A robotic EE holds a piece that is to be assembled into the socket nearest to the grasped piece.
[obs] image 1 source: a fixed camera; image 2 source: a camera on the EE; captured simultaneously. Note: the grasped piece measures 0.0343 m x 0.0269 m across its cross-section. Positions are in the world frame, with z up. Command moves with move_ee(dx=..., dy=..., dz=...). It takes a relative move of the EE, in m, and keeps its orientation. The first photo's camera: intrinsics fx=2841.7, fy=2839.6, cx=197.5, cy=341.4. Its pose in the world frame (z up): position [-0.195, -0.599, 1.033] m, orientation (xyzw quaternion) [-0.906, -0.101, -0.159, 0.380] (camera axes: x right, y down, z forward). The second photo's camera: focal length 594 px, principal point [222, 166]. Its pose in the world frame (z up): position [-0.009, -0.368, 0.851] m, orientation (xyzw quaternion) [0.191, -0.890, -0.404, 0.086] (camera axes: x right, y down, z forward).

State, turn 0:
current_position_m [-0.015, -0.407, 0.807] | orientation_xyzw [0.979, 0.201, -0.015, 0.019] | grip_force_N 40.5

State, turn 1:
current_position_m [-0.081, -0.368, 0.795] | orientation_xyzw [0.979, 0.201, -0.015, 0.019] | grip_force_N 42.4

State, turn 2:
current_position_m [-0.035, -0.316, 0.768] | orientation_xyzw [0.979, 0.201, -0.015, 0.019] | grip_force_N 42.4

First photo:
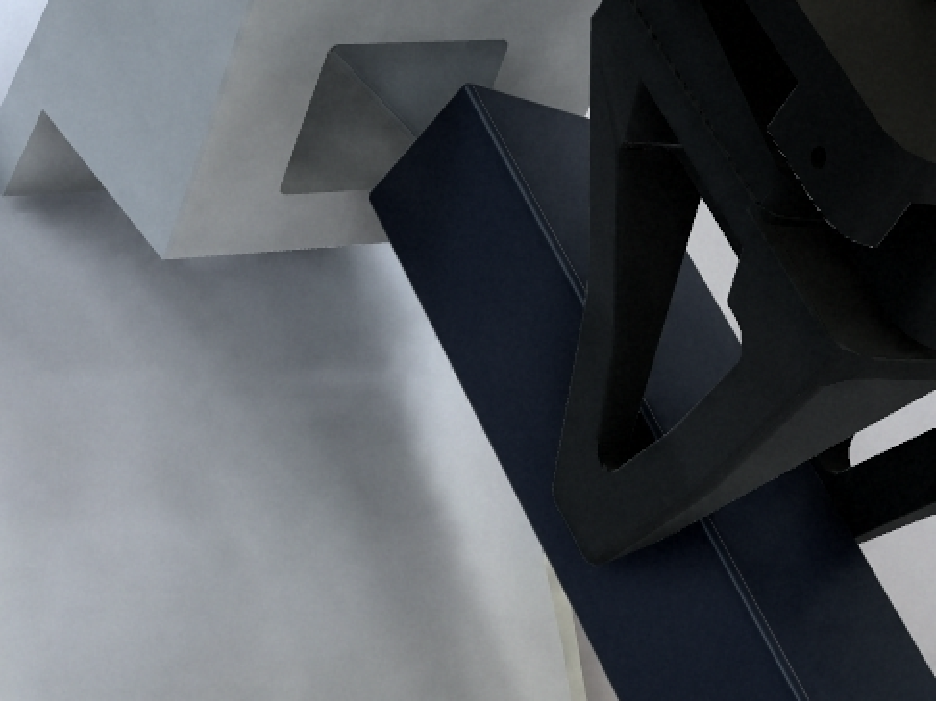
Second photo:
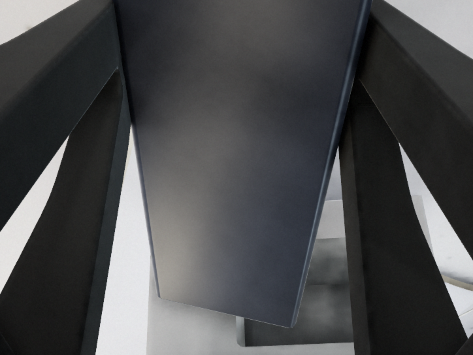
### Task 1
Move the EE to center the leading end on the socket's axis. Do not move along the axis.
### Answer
move_ee(dx=-0.015, dy=-0.007, dz=0.004)

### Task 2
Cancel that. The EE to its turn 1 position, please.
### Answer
move_ee(dx=-0.046, dy=-0.052, dz=0.027)
